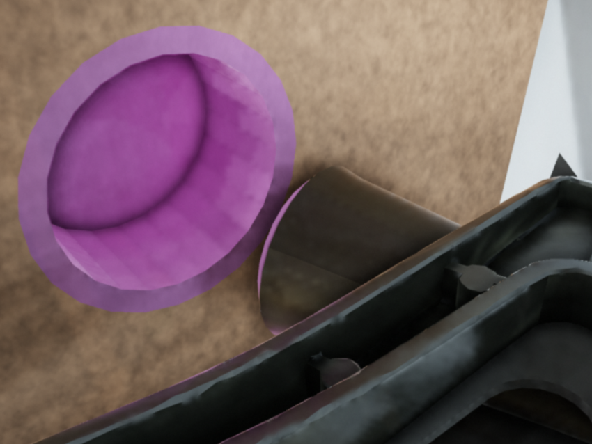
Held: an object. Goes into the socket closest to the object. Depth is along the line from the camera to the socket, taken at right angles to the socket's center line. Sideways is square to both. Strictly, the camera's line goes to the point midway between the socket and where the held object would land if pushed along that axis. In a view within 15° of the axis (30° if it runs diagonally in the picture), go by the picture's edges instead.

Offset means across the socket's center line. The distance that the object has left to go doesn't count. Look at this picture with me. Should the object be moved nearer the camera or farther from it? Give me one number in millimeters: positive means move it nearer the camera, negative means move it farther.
+15.1 mm

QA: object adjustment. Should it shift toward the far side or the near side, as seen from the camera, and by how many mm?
Near side, 15.1 mm

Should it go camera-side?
Yes.

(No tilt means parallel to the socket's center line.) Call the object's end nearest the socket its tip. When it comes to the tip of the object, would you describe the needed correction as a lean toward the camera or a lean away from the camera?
Away

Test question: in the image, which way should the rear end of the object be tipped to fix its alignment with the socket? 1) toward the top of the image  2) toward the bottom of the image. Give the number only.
2

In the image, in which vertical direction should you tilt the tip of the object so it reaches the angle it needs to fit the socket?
Up
